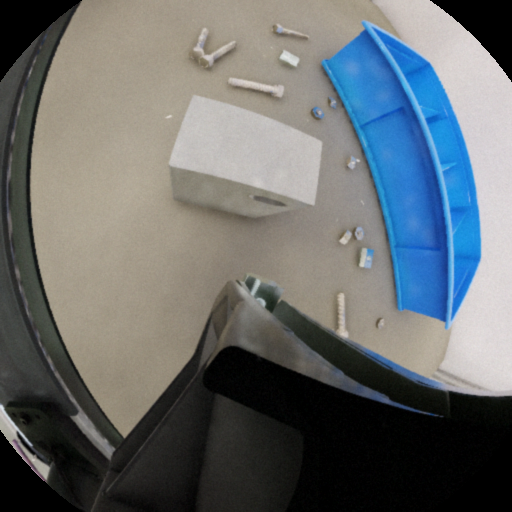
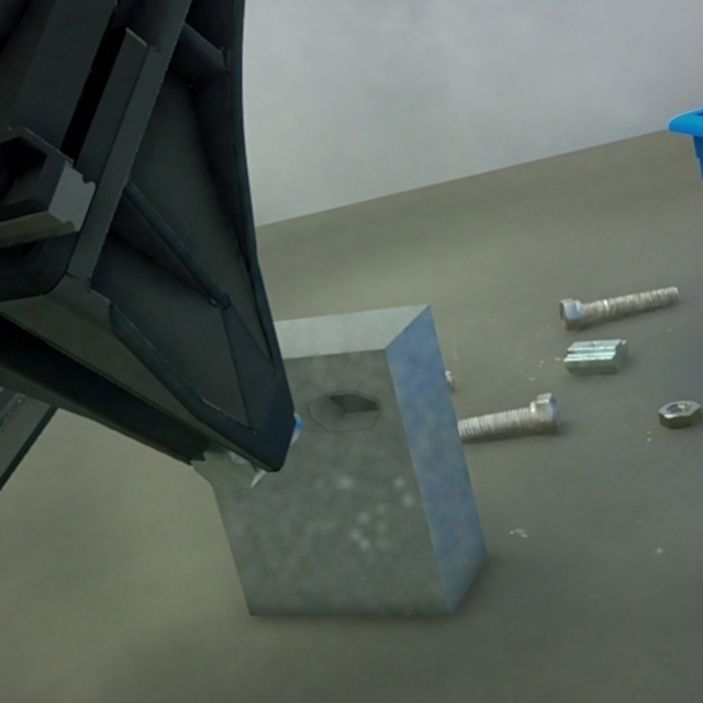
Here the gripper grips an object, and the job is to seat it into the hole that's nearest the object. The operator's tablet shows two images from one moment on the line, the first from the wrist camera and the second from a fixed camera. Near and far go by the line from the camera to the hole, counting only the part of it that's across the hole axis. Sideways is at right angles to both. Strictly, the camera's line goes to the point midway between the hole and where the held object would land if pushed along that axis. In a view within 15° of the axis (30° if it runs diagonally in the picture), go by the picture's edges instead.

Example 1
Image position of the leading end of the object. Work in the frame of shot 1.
(265, 280)
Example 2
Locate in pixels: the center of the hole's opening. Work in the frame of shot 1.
(268, 201)
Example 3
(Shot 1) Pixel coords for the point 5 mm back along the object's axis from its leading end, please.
(259, 290)
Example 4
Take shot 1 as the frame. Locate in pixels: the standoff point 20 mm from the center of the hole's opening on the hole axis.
(260, 241)
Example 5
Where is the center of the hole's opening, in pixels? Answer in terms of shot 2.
(344, 411)
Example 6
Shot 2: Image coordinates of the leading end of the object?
(272, 420)
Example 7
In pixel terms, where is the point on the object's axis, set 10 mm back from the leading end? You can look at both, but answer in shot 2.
(247, 445)
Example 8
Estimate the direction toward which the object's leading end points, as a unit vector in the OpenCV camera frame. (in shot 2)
[0.51, -0.53, 0.68]
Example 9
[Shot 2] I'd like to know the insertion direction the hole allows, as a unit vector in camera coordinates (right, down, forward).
[0.38, -0.36, 0.85]
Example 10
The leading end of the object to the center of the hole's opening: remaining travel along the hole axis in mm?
35.9 mm
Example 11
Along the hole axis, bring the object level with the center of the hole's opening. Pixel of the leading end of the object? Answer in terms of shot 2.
(332, 364)
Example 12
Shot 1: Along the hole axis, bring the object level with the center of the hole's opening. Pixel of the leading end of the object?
(280, 196)
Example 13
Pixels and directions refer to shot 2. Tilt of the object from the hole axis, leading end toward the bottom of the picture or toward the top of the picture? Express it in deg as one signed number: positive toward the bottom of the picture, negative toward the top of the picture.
-2
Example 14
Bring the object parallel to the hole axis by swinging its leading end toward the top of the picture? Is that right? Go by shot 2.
no
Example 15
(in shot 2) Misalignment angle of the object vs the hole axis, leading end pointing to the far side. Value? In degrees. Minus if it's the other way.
-16
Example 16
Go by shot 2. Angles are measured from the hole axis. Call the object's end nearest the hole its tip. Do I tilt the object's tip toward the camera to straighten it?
No.
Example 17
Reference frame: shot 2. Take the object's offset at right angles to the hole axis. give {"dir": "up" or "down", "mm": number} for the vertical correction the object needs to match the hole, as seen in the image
{"dir": "down", "mm": 10.8}
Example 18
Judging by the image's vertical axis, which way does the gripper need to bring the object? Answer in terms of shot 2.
Down
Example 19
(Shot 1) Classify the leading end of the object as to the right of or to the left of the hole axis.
right
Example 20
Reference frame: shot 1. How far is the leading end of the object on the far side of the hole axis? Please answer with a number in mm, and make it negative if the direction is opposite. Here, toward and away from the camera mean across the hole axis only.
-12.1
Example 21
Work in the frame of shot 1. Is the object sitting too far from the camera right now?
No
